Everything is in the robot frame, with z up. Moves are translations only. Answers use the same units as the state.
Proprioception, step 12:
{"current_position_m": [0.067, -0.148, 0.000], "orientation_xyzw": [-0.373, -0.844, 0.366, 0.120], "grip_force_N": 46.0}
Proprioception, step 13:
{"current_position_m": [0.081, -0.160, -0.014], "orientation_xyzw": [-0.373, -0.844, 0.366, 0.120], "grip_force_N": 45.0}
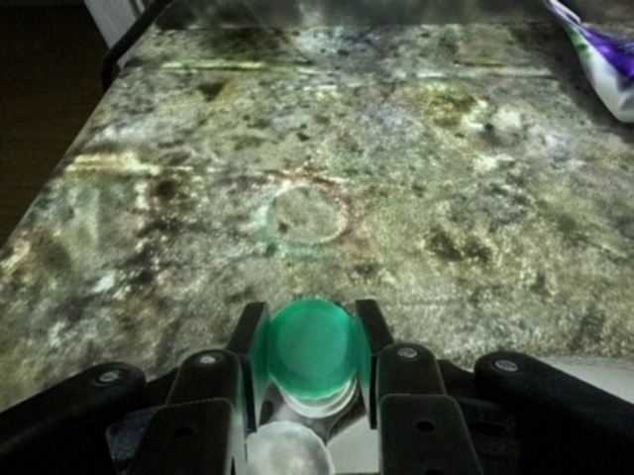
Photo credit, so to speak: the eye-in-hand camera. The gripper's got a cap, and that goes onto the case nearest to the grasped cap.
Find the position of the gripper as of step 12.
[0.067, -0.148, 0.000]
